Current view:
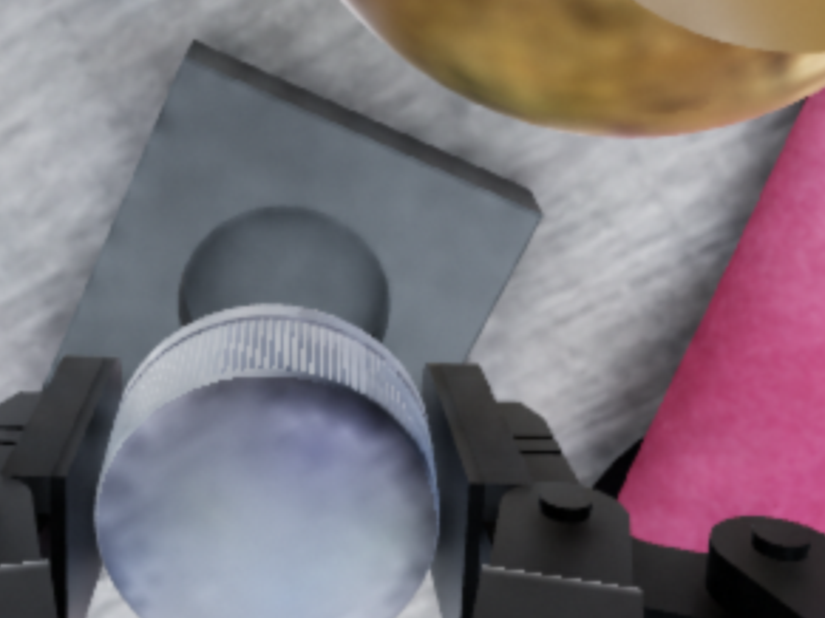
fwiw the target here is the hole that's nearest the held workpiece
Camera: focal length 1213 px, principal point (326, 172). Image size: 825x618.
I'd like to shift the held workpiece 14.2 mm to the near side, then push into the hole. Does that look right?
No. That move goes the wrong way. Shift the held workpiece 14.2 mm to the far side. Then push it straight in.

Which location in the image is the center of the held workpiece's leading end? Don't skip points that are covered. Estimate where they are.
(272, 448)

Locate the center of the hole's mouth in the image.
(283, 306)

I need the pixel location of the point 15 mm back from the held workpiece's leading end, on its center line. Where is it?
(267, 516)

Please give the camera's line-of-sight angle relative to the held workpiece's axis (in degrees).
30.4°

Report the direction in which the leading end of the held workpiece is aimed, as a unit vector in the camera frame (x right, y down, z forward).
[-0.01, -0.30, 0.95]

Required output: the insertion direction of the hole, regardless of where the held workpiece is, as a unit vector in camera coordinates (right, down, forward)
[0.00, -0.29, 0.96]

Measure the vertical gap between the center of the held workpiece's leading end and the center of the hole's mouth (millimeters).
78.9 mm

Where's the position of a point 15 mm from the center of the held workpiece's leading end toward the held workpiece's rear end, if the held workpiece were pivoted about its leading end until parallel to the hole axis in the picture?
(266, 514)

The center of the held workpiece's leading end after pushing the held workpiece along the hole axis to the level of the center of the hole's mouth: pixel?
(291, 237)

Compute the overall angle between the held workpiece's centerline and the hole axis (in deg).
1.1°
